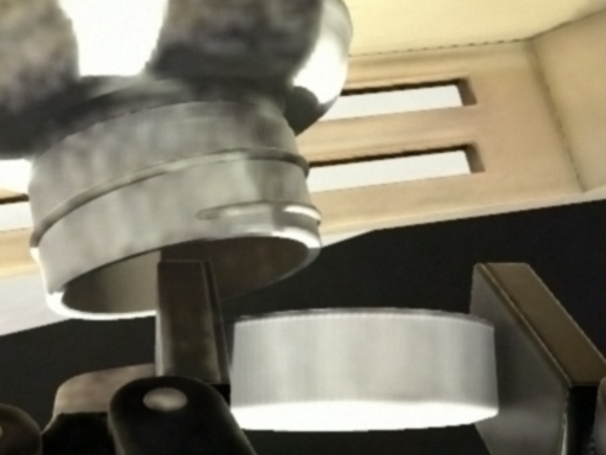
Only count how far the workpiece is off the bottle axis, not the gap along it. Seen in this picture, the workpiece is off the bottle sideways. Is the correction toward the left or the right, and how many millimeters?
Toward the left, 18.1 mm

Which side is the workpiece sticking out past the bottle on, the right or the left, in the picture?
right

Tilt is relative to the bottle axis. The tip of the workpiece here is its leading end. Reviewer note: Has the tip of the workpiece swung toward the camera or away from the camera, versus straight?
The tip has swung 2° toward the camera.

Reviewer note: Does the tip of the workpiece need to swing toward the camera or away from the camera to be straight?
The tip needs to swing 2° away from the camera.

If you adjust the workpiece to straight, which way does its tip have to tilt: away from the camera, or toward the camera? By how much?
Away from the camera, 2 degrees

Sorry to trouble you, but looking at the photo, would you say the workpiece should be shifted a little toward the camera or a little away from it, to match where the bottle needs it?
toward

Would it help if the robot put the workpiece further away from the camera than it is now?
No

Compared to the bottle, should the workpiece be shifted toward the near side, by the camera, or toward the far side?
Toward the near side, 16.4 mm.

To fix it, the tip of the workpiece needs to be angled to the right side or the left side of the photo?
It needs to be angled to the left side.
